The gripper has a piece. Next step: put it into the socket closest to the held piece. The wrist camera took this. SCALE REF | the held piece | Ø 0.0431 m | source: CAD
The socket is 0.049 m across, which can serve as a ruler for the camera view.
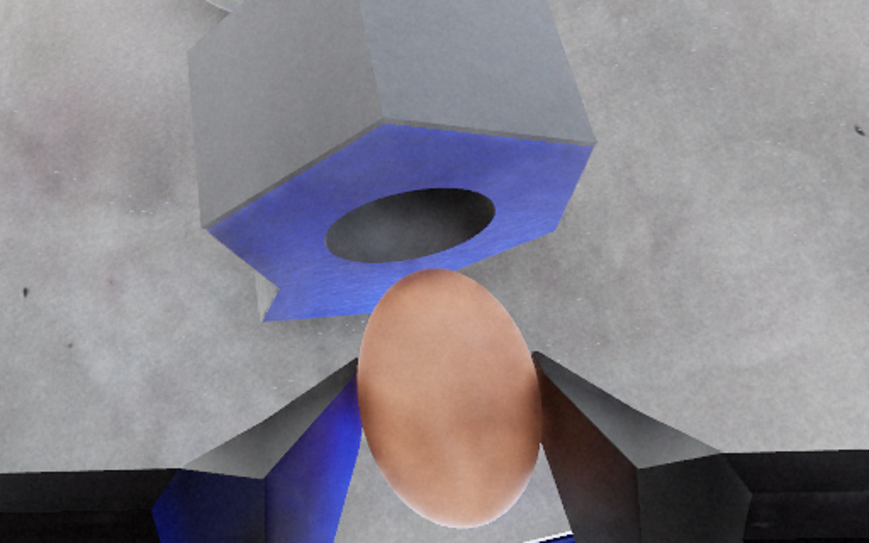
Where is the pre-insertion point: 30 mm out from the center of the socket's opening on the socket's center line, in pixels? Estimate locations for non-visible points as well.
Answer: (433, 332)
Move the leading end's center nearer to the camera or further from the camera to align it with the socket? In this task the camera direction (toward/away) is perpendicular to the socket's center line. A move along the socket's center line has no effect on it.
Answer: further
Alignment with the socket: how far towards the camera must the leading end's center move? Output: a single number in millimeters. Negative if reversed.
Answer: -7.4
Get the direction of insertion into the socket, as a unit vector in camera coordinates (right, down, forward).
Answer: [-0.21, -0.93, 0.30]
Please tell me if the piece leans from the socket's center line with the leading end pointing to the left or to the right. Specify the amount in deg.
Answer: 0 deg
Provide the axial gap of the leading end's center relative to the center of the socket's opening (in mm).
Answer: 15.5 mm
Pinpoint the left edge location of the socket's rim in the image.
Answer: (326, 248)
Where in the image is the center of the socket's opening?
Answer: (411, 230)
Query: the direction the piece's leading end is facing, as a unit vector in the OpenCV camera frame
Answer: [-0.20, -0.92, 0.34]
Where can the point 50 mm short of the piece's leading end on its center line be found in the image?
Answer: (465, 473)
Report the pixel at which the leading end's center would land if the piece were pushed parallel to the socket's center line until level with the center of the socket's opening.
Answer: (411, 219)
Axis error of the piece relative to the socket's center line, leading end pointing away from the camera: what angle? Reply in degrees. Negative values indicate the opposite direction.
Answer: +2
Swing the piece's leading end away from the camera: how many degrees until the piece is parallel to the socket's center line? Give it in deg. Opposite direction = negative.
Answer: -2
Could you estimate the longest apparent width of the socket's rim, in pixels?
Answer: 173 px
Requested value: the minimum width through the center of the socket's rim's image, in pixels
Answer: 67 px
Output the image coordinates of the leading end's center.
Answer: (423, 273)
